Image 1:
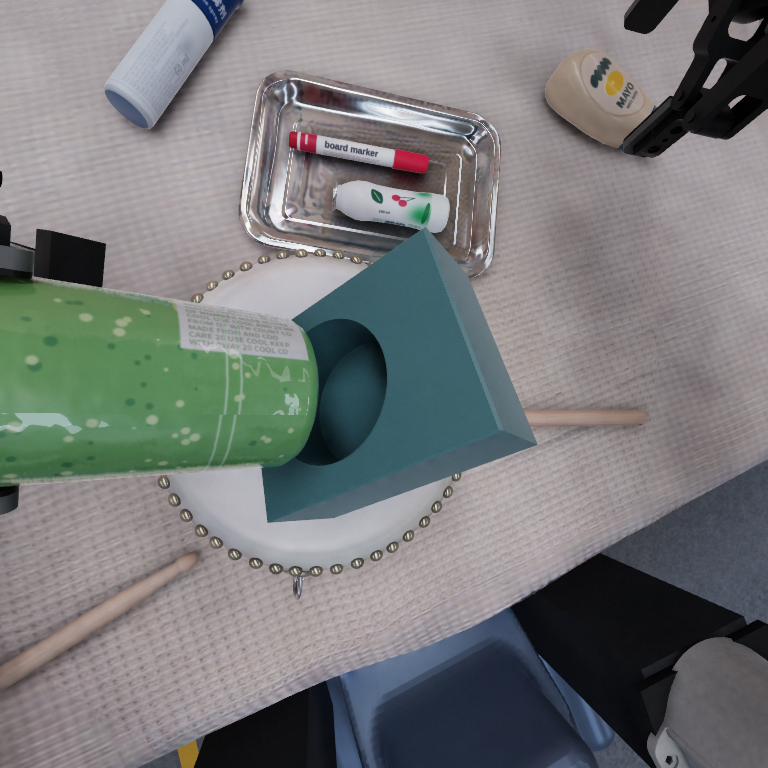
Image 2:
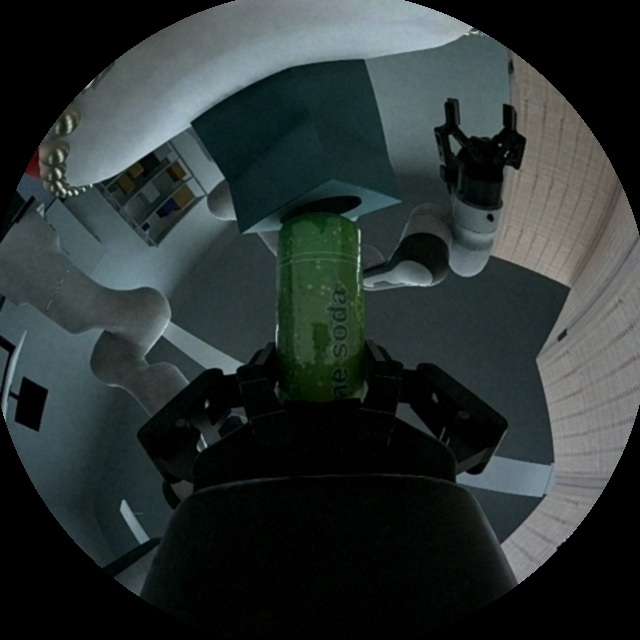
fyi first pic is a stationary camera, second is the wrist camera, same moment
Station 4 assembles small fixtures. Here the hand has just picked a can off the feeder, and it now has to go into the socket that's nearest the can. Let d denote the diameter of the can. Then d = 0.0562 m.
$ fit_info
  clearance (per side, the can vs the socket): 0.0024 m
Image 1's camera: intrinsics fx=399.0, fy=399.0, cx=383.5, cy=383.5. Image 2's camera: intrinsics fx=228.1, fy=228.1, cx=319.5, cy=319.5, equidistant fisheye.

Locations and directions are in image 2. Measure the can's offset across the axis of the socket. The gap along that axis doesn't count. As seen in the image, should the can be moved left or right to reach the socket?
Right
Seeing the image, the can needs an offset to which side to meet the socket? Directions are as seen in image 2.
The right
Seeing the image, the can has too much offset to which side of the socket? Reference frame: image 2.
The left
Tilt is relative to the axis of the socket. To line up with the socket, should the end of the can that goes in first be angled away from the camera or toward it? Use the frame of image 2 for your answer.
toward
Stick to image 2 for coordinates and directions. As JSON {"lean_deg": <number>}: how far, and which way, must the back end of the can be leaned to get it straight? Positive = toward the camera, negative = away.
{"lean_deg": -17}
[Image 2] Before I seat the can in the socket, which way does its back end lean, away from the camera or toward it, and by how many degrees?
Toward the camera, by 17 degrees.
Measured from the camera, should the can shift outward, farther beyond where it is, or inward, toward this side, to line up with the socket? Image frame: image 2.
Outward
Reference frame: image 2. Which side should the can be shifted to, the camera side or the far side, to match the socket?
The far side, 4.3 mm.
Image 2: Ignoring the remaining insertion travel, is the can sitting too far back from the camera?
No.
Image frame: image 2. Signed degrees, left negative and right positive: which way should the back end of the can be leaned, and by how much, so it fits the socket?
+13°
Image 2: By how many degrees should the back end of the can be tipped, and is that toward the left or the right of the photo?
13°, toward the right.
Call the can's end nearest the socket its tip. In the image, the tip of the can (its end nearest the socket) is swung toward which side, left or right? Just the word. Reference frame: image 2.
right
